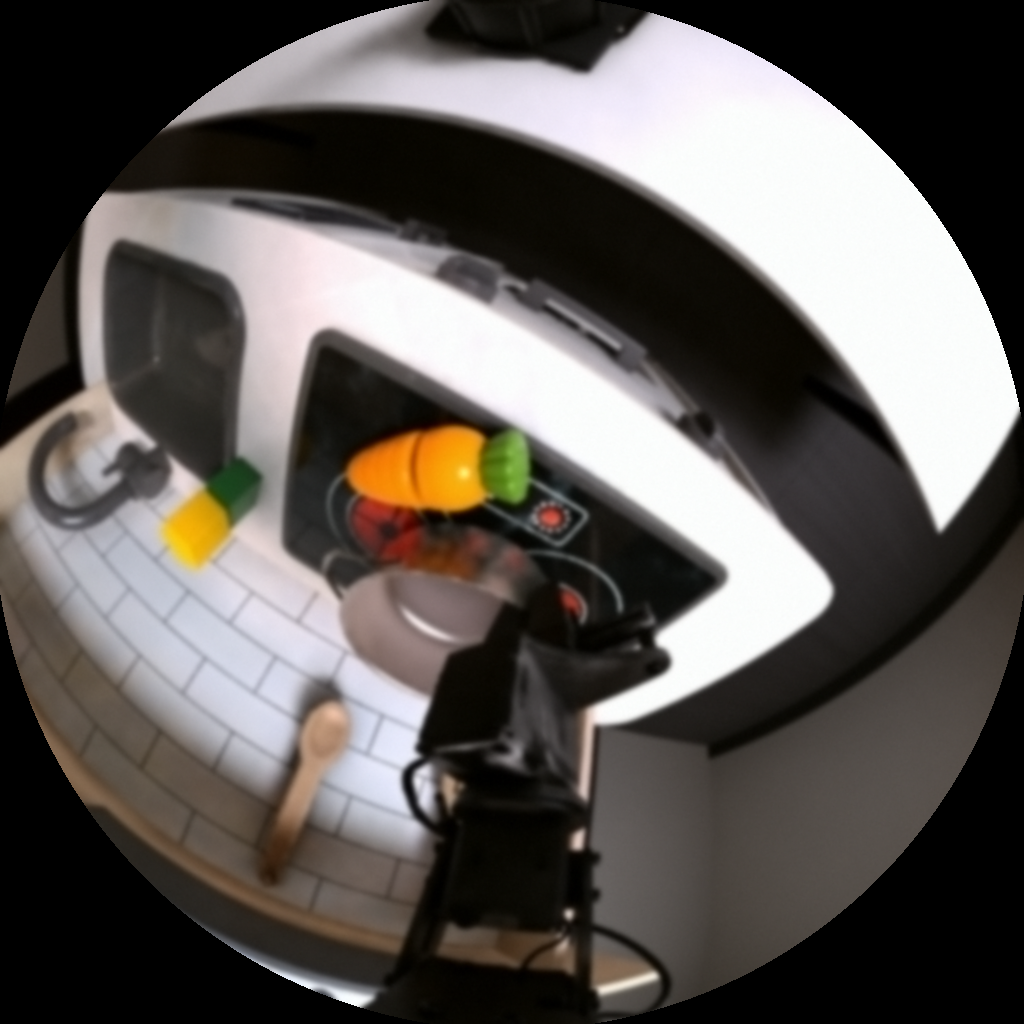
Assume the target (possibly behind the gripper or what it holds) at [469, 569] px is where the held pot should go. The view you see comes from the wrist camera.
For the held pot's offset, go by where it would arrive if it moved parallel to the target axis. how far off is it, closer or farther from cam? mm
farther, 8.5 mm
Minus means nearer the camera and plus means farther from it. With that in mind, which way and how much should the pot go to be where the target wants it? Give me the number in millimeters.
-8.5 mm
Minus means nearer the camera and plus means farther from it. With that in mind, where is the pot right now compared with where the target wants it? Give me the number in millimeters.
+8.5 mm
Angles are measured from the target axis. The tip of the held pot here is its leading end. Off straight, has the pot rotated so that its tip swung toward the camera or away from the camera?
Away from the camera
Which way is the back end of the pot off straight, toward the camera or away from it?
Toward the camera, by 5°.
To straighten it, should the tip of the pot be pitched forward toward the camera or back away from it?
The tip should be pitched forward toward the camera.
